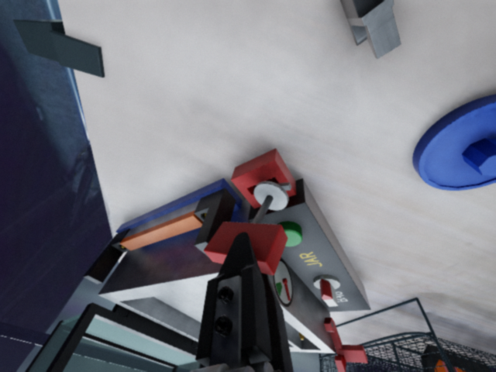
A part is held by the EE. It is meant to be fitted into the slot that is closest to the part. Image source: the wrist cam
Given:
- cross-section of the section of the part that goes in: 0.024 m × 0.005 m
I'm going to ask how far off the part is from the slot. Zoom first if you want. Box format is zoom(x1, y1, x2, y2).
zoom(230, 130, 340, 240)
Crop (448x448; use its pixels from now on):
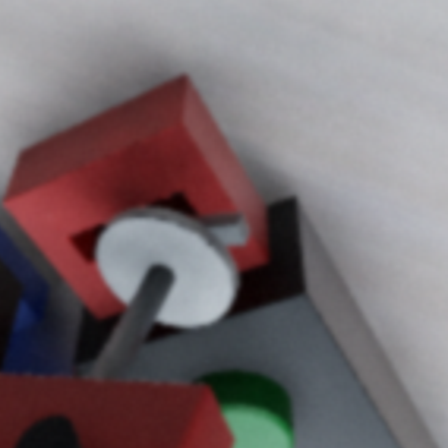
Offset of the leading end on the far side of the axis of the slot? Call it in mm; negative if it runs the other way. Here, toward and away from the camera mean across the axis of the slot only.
-10
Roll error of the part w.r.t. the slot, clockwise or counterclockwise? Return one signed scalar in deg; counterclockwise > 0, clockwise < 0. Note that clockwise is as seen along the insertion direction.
-7
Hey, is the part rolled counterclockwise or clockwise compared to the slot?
clockwise
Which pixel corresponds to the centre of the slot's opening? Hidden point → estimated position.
[132, 229]
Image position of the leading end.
[190, 222]
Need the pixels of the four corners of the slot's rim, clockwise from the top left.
[68, 237], [182, 192], [200, 220], [87, 262]
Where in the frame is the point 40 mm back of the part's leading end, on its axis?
[104, 380]
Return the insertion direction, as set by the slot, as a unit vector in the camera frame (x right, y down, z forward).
[0.15, -0.64, 0.75]
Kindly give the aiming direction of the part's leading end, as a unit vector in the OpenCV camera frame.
[0.43, -0.62, 0.65]
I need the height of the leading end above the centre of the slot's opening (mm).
8 mm
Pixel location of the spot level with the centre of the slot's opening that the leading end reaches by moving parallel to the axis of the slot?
[192, 195]
